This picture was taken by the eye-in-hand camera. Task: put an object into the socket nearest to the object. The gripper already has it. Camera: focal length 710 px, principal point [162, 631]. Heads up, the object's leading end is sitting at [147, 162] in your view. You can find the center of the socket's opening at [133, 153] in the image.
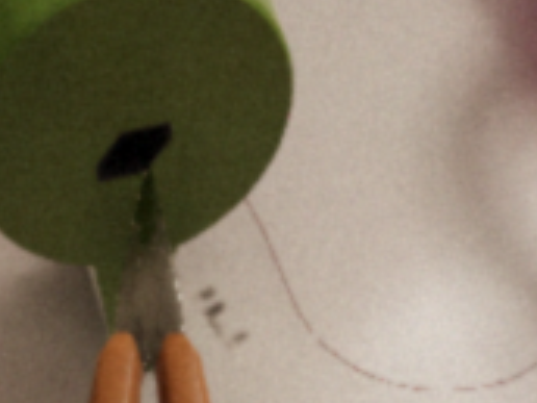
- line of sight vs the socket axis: 49.2°
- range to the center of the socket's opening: 11.5 cm
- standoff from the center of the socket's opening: 2 mm
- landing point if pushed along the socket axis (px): [144, 151]
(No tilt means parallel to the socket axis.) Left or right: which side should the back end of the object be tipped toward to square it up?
Right
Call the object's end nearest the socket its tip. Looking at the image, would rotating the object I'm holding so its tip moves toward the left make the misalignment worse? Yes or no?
No
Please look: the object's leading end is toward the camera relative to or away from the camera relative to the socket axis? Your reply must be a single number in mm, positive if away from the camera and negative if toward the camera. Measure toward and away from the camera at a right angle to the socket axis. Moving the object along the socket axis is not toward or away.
0
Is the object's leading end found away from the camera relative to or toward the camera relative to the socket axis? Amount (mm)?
0 mm
